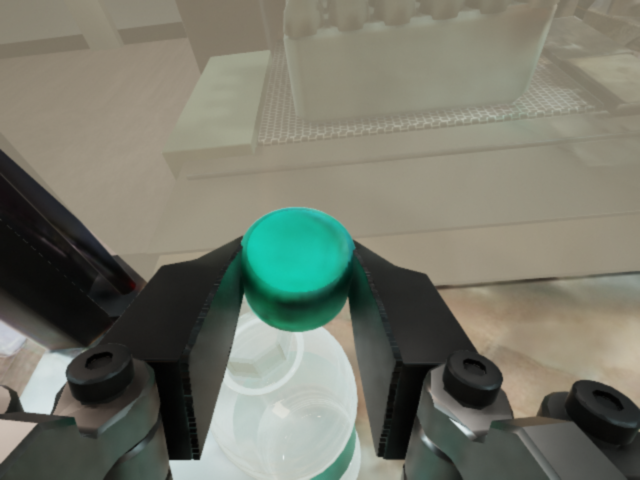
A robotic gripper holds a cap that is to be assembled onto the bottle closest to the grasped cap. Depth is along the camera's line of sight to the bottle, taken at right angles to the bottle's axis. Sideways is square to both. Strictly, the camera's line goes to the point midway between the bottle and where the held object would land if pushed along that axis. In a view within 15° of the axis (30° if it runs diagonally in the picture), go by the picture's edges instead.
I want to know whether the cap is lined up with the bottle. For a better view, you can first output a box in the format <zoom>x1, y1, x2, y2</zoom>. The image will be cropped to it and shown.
<zoom>120, 110, 450, 440</zoom>
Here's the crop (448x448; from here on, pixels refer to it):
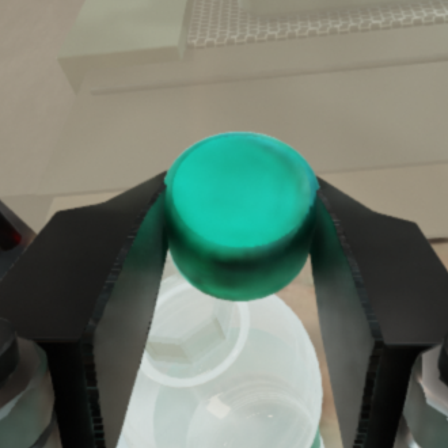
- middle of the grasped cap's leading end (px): [240, 234]
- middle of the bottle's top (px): [173, 294]
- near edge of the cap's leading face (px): [267, 297]
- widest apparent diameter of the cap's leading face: 142 px
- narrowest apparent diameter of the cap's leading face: 124 px
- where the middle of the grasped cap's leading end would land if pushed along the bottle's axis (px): [250, 272]
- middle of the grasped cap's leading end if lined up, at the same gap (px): [154, 257]

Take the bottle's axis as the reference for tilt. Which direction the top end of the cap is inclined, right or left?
It is inclined to the right.

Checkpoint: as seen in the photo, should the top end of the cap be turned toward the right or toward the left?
left

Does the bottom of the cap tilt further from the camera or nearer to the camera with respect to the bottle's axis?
further

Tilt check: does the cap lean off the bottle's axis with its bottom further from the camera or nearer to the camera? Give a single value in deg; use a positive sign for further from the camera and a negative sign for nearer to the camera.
9
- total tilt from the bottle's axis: 11°
